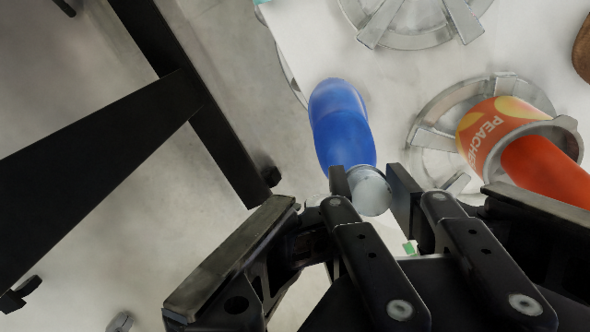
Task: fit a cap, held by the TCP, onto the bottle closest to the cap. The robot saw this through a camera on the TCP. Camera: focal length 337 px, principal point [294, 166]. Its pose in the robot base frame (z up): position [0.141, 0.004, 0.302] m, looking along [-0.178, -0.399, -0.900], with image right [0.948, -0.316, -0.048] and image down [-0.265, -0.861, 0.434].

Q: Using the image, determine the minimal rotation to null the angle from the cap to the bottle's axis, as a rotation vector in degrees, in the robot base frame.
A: [18, -8, 0]
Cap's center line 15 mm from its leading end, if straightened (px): [366, 203]
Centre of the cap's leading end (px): [362, 188]
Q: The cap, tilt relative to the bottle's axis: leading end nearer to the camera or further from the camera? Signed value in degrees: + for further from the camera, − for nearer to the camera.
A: +18.8
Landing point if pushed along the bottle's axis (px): [354, 158]
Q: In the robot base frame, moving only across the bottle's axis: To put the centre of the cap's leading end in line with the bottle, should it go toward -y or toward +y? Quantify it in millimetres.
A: 5.5 mm -y
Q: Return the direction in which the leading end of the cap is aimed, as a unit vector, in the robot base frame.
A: [-0.14, -0.31, -0.94]
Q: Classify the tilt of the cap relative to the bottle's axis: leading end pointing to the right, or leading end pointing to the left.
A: Left
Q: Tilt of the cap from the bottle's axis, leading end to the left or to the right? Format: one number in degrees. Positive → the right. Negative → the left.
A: -7.5
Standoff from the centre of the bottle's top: 37.6 mm
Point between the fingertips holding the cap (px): [364, 182]
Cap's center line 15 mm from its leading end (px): [367, 193]
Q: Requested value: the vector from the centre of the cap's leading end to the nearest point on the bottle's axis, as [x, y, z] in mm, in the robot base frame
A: [-4.2, -5.5, 0.0]
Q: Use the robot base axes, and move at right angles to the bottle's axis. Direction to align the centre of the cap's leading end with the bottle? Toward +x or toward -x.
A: -x
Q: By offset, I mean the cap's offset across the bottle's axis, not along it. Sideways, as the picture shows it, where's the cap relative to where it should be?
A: Too far right
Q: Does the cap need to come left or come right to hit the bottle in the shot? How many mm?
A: Left, 4.0 mm
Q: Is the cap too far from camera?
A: No
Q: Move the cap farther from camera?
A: Yes
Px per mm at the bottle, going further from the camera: 1.4
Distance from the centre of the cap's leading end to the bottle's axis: 6.9 mm
